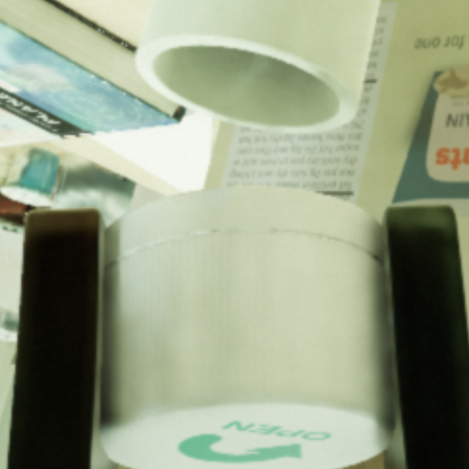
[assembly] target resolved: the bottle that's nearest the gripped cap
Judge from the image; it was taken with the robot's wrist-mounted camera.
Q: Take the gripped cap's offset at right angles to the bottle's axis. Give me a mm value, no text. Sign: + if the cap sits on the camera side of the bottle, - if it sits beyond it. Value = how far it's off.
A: -1.8
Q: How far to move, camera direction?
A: 1.8 mm toward the camera.
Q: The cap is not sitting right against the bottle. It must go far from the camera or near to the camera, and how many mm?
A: Near to the camera, by 1.8 mm.
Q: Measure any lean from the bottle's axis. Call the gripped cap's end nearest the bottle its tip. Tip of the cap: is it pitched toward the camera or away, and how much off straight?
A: Away, 11°
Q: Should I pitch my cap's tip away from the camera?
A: No.
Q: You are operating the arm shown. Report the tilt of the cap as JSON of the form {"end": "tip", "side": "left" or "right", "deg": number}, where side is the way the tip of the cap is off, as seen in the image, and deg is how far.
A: {"end": "tip", "side": "left", "deg": 13}
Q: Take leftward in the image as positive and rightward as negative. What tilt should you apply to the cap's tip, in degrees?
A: -13°
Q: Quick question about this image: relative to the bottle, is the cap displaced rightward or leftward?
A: It's displaced rightward.
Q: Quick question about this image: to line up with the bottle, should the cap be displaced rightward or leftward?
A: It should be displaced leftward.
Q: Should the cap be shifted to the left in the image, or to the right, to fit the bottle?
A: It should be shifted to the left.
